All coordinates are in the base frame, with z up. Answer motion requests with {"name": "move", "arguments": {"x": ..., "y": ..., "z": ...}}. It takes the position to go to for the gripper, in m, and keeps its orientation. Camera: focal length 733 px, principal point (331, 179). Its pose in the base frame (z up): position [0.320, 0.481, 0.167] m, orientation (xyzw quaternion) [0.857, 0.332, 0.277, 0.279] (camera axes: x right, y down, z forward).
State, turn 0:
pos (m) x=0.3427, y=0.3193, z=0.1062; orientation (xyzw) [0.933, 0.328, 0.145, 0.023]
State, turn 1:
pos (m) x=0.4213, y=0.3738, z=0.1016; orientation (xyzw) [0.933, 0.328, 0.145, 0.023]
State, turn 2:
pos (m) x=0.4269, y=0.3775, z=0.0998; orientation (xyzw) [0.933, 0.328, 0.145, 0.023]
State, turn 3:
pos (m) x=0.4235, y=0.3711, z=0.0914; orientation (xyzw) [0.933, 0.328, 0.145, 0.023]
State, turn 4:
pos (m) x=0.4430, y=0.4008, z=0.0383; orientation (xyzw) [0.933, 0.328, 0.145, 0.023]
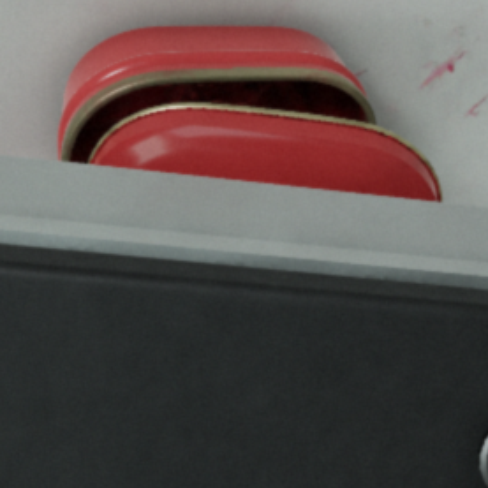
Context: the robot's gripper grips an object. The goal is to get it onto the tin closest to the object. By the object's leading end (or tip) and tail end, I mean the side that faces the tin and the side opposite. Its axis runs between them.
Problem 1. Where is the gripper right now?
x=0.4430, y=0.4008, z=0.0383
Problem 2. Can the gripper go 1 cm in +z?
{"name": "move", "arguments": {"x": 0.4430, "y": 0.4008, "z": 0.0483}}
